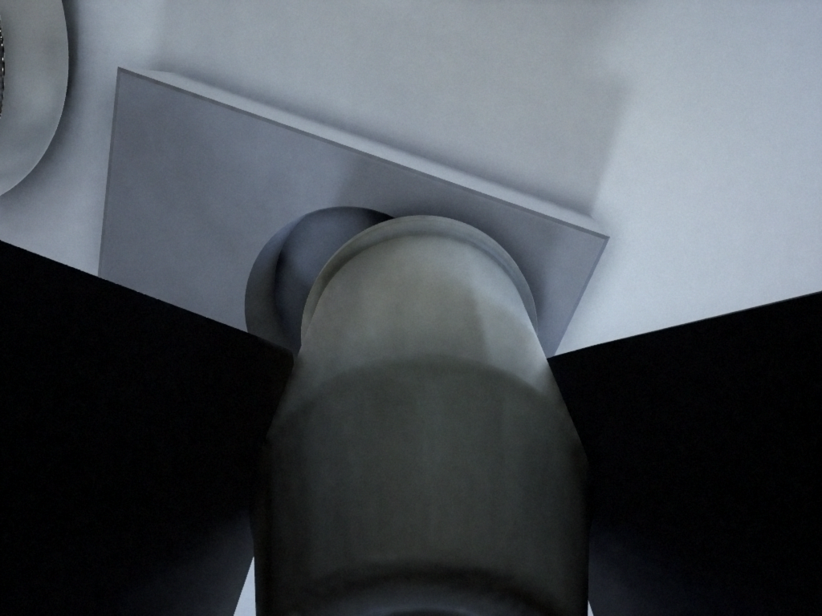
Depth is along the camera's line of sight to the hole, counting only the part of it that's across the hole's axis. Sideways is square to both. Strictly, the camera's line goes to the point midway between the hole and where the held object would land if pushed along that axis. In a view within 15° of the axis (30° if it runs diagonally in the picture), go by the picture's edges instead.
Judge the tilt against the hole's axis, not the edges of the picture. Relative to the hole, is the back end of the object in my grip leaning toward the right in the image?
Yes
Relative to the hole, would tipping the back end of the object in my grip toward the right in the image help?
No
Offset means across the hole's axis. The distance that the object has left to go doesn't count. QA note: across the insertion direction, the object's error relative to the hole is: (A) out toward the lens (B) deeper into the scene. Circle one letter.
A
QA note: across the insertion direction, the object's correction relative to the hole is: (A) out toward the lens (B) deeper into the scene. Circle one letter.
B
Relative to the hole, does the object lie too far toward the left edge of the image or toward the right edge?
It lies too far toward the right edge.
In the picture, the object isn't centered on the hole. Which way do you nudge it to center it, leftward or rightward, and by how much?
Leftward, 13 mm
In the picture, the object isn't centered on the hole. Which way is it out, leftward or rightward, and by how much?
Rightward, 13 mm
